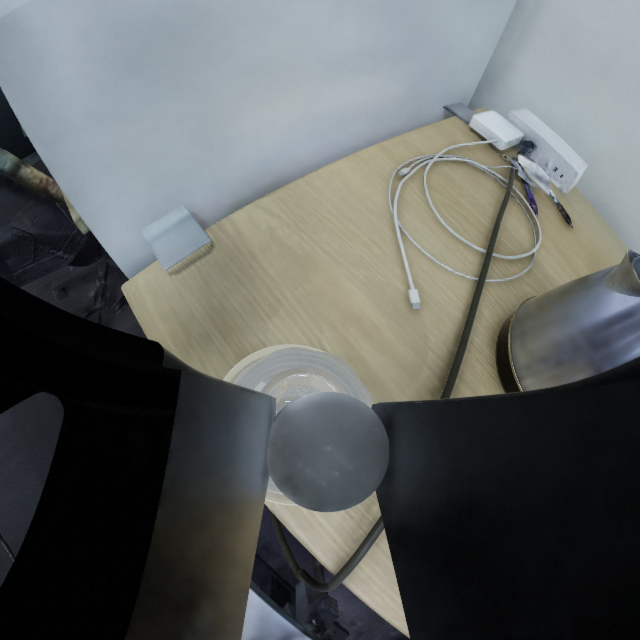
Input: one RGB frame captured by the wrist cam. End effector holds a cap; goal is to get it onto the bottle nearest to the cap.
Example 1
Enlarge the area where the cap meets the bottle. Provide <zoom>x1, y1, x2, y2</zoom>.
<zoom>220, 330, 470, 580</zoom>
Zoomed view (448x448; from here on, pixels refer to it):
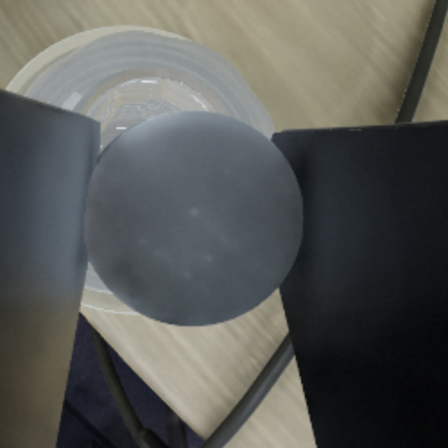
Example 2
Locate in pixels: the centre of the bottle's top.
[155, 146]
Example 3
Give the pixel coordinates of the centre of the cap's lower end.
[185, 216]
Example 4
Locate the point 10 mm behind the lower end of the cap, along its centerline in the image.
[194, 218]
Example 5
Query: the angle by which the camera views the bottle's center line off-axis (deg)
6°
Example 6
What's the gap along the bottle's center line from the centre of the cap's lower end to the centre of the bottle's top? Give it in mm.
Hard to tell when looking along the axis: about 0 to 10 mm. A side view would settle it.
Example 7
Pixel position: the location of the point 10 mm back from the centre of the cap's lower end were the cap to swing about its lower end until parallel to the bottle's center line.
[195, 218]
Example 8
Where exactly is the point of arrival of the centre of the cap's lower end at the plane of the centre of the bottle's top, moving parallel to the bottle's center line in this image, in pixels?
[179, 214]
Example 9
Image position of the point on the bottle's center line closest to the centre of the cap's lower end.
[159, 141]
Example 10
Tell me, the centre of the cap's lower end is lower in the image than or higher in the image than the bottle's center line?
Lower
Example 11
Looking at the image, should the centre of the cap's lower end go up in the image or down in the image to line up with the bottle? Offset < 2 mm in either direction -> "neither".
Up
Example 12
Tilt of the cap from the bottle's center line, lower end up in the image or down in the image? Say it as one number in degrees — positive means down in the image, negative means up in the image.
0
